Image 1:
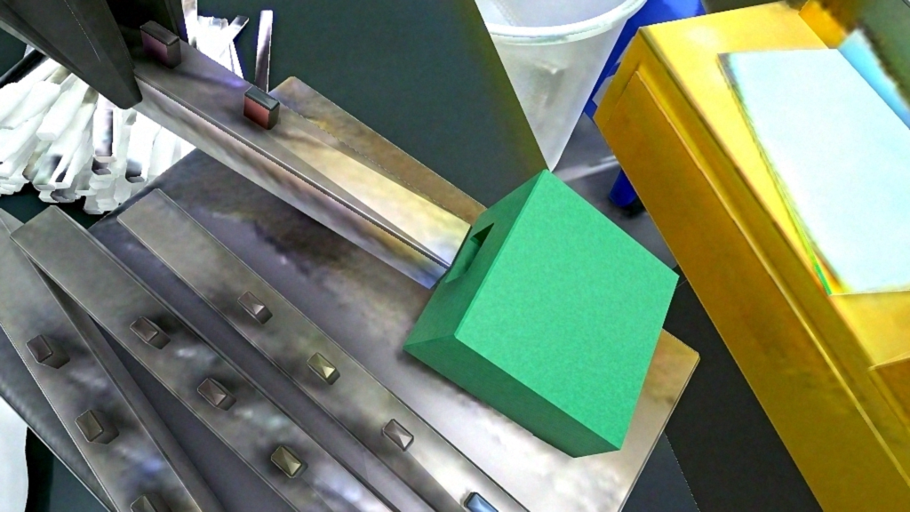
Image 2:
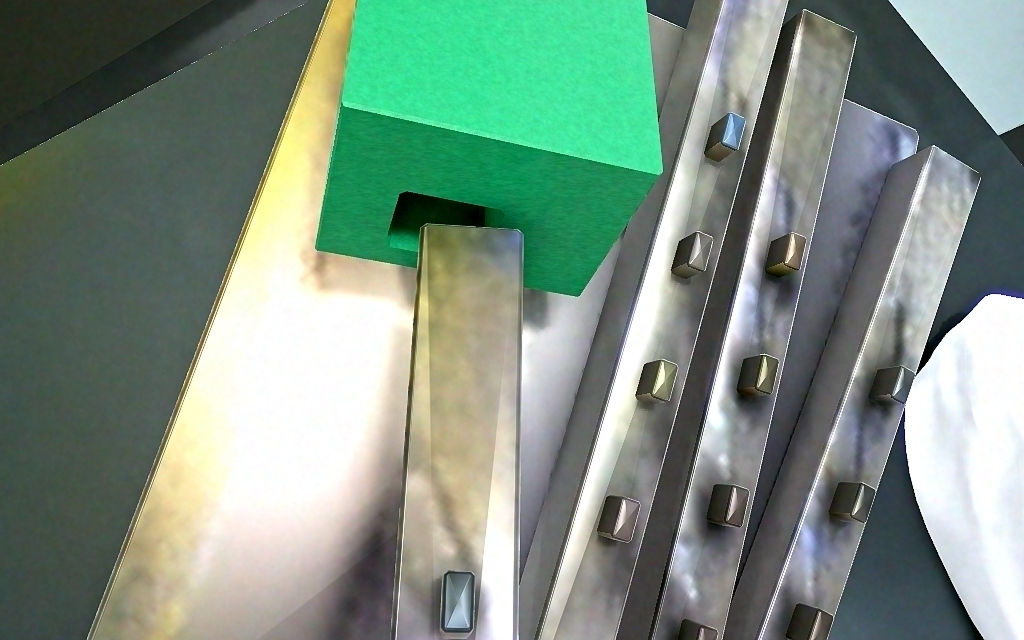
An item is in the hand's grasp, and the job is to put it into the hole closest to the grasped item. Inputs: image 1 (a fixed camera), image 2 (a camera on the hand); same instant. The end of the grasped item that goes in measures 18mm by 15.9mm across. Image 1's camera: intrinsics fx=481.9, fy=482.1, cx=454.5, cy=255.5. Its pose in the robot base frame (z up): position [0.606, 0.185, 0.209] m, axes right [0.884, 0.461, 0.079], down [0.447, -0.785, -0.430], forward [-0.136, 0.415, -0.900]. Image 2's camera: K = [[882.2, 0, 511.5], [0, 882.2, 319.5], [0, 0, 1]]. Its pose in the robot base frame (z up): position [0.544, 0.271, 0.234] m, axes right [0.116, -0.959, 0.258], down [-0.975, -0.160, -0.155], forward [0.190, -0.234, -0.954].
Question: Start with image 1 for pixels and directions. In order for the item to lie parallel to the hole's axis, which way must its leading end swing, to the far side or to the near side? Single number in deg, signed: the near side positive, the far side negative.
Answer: -5
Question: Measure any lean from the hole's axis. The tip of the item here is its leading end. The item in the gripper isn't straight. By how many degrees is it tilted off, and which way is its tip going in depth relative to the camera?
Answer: 5°, tip toward the camera
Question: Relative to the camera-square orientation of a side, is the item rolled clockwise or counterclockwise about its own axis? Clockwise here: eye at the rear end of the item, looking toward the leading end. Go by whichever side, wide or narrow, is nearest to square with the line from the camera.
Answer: Counterclockwise
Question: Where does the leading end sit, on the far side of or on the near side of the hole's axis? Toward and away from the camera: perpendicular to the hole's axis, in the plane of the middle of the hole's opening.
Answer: Near side
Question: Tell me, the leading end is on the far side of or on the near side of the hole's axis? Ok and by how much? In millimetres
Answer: 3.2 mm to the near side
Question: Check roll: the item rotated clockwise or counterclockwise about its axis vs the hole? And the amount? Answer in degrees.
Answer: 11 deg counterclockwise
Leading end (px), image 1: [453, 258]
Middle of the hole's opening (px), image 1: [468, 253]
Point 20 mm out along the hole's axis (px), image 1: [414, 214]
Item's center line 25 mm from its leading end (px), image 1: [379, 212]
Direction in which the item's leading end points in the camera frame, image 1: [0.84, 0.53, 0.12]
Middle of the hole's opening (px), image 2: [443, 228]
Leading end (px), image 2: [470, 246]
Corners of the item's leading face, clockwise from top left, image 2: [420, 219], [524, 226], [515, 270], [420, 264]
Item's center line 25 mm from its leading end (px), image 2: [464, 374]
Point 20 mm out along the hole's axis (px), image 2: [437, 322]
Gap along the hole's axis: 3.7 mm
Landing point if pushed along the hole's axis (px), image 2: [471, 230]
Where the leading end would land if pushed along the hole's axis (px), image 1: [463, 265]
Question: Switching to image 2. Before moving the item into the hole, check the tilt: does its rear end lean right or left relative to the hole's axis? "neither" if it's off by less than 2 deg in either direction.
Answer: neither
